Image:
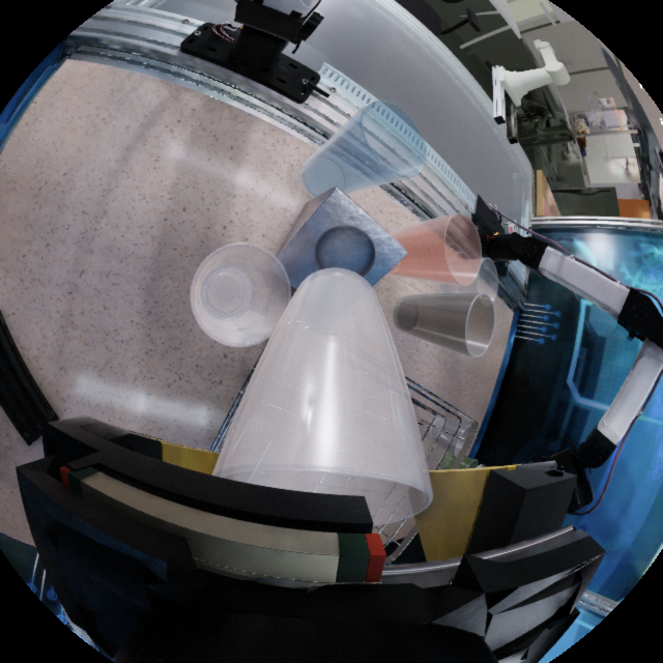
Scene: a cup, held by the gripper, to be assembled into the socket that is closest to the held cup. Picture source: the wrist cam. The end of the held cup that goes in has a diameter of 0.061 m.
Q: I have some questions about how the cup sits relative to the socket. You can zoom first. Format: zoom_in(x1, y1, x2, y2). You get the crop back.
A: zoom_in(150, 140, 530, 520)
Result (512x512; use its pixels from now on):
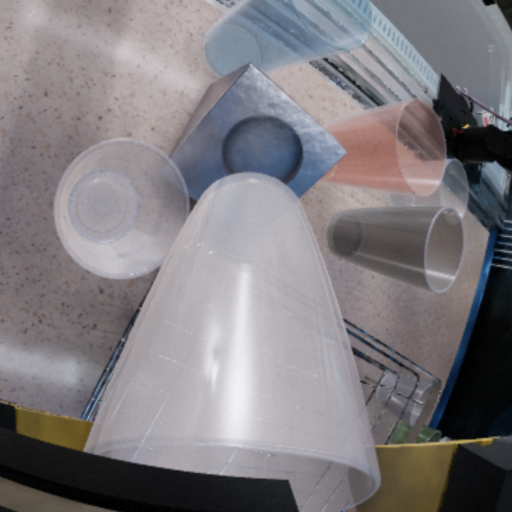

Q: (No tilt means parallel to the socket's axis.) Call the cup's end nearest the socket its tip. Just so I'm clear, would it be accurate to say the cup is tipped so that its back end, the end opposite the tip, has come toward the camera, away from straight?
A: No

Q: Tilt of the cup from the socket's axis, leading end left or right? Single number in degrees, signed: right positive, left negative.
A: +1

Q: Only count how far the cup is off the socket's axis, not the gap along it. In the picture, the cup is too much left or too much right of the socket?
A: Too much left

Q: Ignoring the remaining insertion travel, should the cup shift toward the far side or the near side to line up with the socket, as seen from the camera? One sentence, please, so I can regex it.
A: It should shift toward the near side.

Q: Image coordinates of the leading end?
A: (249, 220)

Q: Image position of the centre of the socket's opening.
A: (261, 155)

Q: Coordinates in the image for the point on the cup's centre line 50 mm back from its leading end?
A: (245, 283)

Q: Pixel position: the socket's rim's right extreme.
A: (303, 156)

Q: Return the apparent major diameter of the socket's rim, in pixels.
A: 83 px

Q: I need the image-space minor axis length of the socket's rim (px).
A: 77 px

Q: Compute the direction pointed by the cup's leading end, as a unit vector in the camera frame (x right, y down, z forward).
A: [0.05, -0.62, 0.78]

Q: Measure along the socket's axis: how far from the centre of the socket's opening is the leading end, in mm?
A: Can't tell exactly at this size: probably 72 to 101 mm. A closer look would help.

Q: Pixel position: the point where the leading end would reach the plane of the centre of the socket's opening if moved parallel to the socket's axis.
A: (252, 161)
